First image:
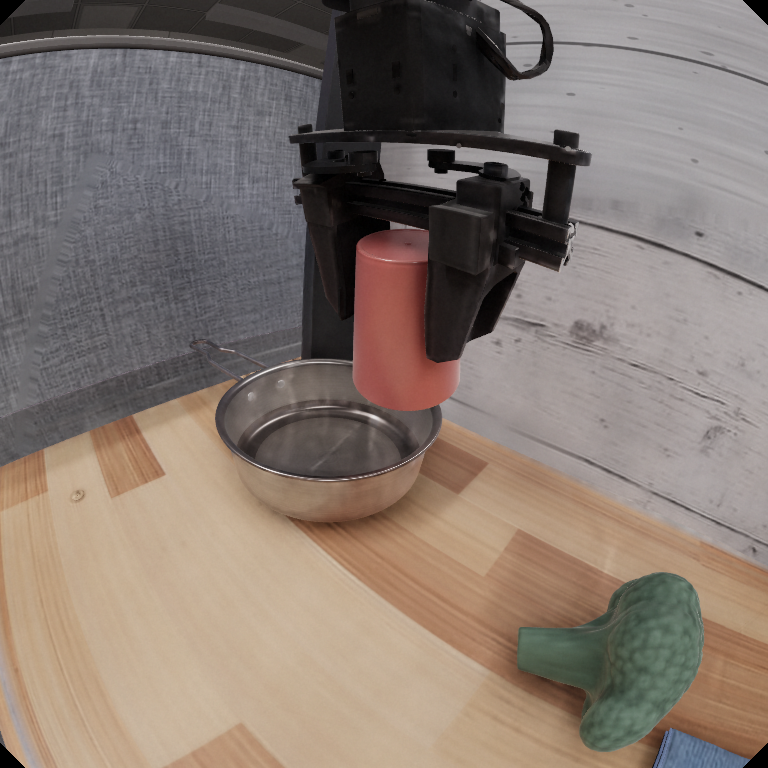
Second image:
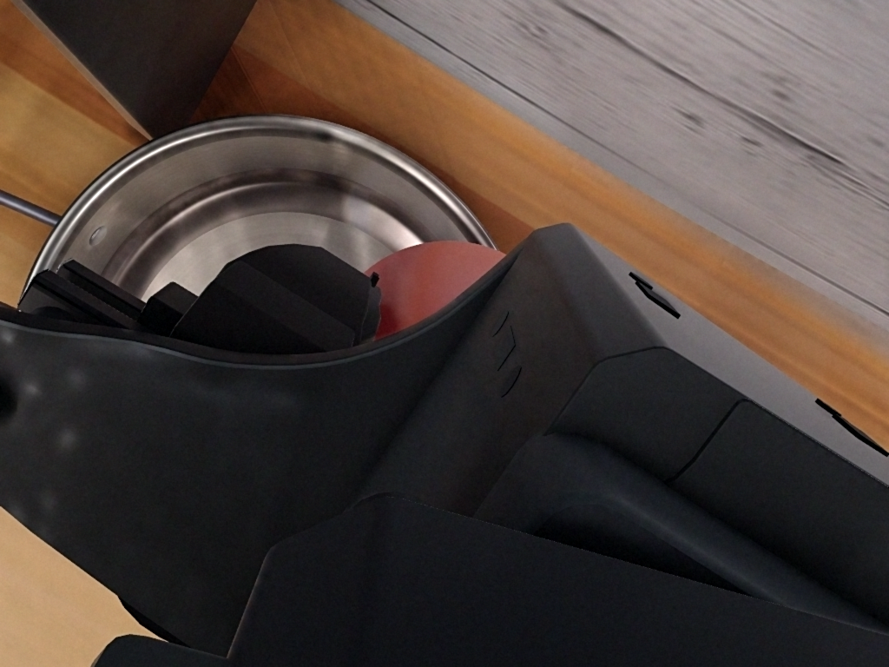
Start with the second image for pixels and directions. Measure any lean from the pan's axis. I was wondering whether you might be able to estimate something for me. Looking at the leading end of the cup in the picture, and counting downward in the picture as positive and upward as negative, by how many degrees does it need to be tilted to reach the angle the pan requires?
+15°
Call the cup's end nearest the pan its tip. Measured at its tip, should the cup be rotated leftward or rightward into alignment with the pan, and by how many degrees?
Leftward, 3°
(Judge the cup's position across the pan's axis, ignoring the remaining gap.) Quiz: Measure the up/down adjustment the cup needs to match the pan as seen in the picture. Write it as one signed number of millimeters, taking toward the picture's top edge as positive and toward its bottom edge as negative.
-1 mm
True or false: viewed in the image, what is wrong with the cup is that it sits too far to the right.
True
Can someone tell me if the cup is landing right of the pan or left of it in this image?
It's landing right of it.
